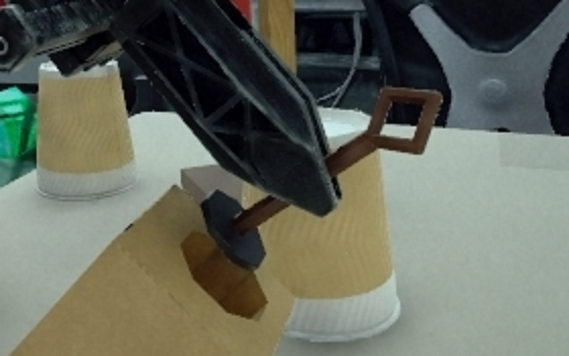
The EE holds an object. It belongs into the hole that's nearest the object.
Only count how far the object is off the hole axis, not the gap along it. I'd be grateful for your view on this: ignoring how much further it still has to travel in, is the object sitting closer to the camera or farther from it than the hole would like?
farther
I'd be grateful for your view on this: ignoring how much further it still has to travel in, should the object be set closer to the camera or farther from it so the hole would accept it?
closer
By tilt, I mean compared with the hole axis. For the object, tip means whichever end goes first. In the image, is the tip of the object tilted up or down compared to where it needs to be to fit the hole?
up
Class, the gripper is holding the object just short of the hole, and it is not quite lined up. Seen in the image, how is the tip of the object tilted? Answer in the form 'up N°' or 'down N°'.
up 11°
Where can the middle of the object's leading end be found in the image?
(229, 232)
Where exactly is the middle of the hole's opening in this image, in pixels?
(224, 274)
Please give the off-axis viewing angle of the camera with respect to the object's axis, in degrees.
65 degrees
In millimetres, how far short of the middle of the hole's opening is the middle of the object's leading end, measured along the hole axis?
8 mm
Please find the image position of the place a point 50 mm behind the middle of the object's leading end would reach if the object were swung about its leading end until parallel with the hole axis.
(350, 110)
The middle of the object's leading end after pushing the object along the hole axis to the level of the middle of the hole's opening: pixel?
(213, 248)
